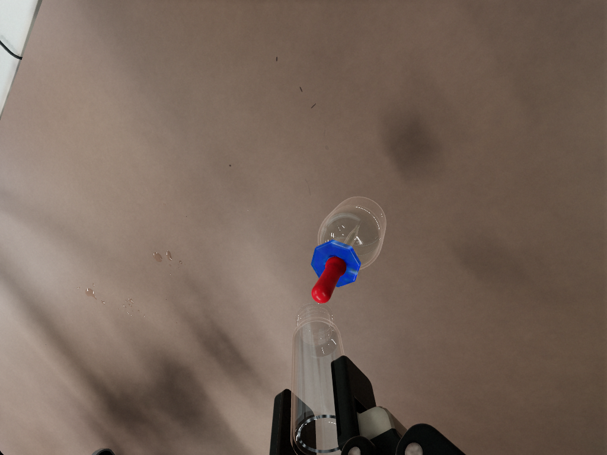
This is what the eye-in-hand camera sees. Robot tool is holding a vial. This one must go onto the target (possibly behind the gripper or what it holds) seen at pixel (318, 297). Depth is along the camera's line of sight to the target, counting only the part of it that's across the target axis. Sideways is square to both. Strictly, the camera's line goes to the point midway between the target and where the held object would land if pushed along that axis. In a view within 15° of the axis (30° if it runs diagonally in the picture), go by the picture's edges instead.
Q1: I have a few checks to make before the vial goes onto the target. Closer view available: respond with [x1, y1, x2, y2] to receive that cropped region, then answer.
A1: [270, 260, 370, 360]
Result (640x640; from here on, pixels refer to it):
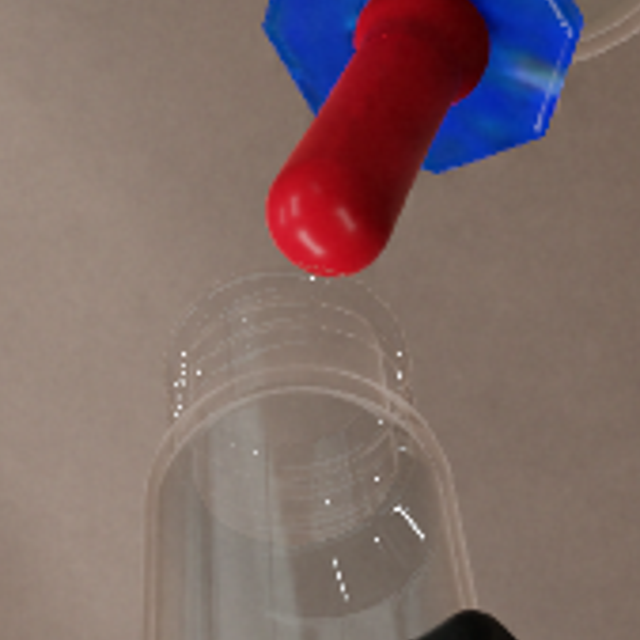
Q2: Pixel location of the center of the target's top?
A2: (313, 242)
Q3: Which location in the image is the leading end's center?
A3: (285, 361)
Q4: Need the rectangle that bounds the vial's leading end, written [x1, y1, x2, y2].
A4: [163, 259, 407, 459]
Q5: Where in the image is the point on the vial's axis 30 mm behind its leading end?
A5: (307, 603)
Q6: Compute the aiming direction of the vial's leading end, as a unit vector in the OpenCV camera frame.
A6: [-0.02, -0.37, 0.93]
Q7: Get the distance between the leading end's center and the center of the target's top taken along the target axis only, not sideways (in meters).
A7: 0.0073 m
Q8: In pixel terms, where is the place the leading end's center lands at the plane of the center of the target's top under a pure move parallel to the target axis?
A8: (308, 316)
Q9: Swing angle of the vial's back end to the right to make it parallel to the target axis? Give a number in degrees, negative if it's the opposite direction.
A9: -20
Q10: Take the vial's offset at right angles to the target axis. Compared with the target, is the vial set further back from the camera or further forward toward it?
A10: Further back
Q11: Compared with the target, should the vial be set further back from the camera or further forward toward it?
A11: Further forward
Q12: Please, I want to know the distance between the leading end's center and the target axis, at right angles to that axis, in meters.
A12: 0.0088 m
